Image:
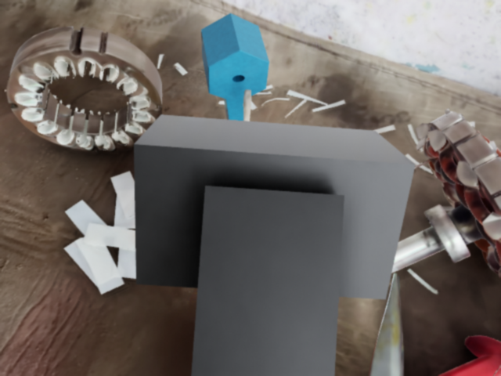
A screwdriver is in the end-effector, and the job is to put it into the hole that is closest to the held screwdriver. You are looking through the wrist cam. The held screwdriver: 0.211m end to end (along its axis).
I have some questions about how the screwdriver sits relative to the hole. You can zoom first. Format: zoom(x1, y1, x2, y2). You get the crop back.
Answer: zoom(200, 50, 300, 150)
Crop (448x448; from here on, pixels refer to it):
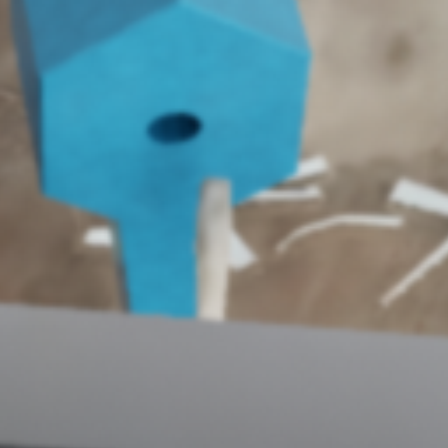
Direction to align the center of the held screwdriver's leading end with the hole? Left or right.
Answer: left
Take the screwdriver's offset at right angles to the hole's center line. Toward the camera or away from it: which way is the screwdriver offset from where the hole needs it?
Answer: Away
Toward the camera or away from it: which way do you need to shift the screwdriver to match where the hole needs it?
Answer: Toward
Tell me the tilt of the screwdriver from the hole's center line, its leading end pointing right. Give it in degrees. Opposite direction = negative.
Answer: 12.0
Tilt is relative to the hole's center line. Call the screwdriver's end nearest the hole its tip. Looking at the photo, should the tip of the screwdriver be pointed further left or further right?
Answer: It should be pointed further left.
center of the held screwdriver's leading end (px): (215, 179)
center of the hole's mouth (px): (174, 128)
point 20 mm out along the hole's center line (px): (199, 235)
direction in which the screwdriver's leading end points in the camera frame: [0.03, -0.85, 0.52]
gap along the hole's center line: 9.6 mm
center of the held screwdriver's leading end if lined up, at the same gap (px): (186, 178)
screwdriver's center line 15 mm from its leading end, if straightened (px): (236, 261)
